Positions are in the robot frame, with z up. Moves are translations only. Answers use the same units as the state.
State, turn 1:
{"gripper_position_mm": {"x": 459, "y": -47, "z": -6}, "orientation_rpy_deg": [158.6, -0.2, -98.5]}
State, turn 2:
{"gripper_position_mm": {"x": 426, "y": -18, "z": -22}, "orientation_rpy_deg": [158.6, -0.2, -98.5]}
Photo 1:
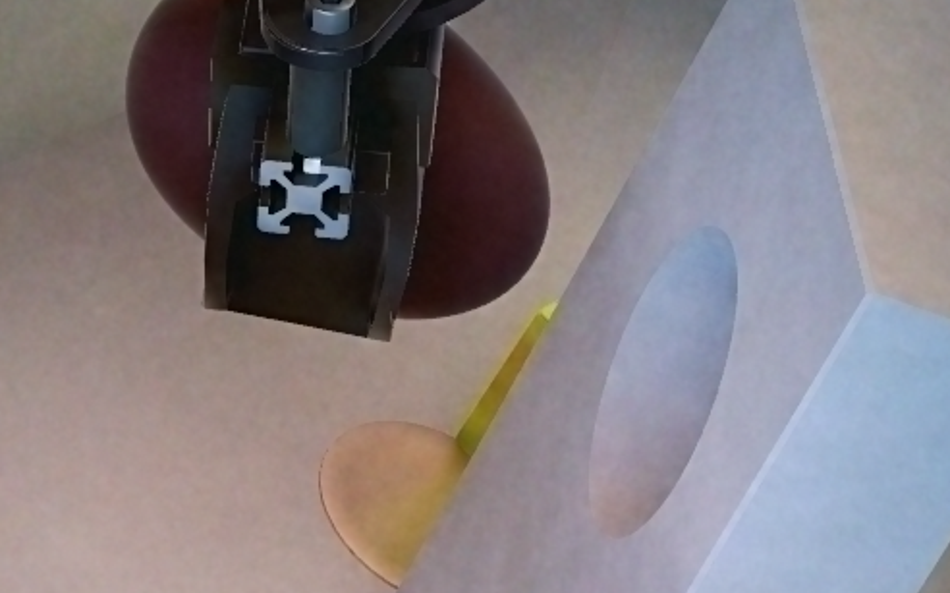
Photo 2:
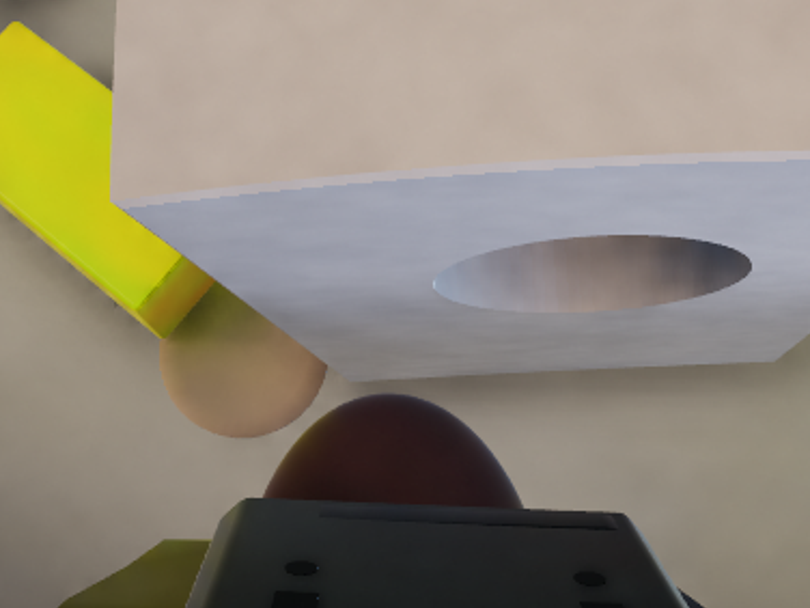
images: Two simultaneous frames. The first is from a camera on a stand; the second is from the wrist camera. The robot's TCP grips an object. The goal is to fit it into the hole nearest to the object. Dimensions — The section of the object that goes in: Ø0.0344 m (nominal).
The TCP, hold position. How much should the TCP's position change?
{"x": 0, "y": 0, "z": 0}
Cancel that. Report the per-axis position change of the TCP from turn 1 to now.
{"x": -33, "y": 29, "z": -16}
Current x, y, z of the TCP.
{"x": 426, "y": -18, "z": -22}
